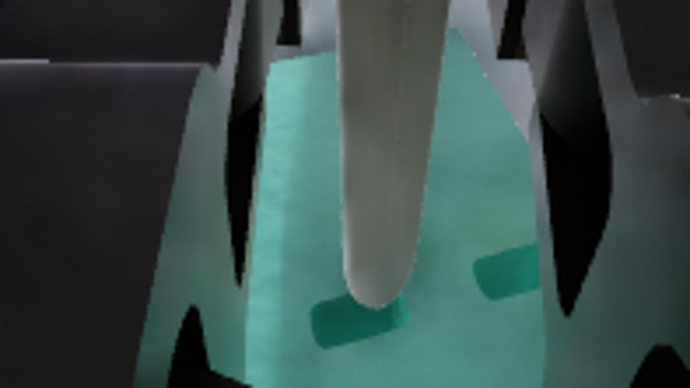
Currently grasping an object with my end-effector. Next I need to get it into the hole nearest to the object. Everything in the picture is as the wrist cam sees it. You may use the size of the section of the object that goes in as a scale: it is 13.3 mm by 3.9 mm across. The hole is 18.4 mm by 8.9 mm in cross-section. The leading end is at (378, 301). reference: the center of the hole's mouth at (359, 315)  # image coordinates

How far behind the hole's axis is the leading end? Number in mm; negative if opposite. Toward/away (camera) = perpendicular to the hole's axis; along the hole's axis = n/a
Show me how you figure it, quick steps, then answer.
Leading end at (378, 301), hole at (359, 315)
Gap along the axis ≈ 12.6 mm
Pushed straight in, it lands at (375, 341)
Its miss has a component of 24.9 px toward the viewer
Scale that way ≈ 5.52 px/mm
Offset = 24.9 / 5.52 = 4.5 mm
Answer: -4.5
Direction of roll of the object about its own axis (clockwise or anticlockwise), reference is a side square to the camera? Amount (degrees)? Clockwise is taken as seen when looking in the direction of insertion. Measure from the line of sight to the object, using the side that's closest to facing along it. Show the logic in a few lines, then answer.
Across its leading end, its midline runs from (362, 306) to (393, 296)
Square to the camera, that would run from (361, 300) to (394, 303)
So it's rolled about 25° anticlockwise
Answer: Anticlockwise, 25°
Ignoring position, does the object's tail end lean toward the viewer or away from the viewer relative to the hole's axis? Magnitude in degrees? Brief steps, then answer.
Leading end at (378, 301)
50 mm back along its center line: (388, 84)
If it were straight, that would be at (389, 94)
The difference has a component of 10.1 px away from the viewer
At about 5.34 px/mm, that's 10.1 / 5.34 = 1.9 mm
Its tail end leans asin(1.9 / 50) = 2° that way, so its leading end points toward the viewer
Answer: Away, 2°
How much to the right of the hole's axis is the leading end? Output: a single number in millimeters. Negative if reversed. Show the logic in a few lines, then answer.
Leading end at (378, 301), hole at (359, 315)
Gap along the axis ≈ 12.6 mm
Pushed straight in, it lands at (375, 341)
Its miss has a component of 17.4 px to the right
Scale that way ≈ 5.47 px/mm
Offset = 17.4 / 5.47 = 3.2 mm
Answer: 3.2
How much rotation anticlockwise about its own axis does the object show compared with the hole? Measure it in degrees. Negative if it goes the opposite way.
3
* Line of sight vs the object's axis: 32°
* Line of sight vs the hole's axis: 29°
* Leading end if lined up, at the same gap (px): (360, 275)
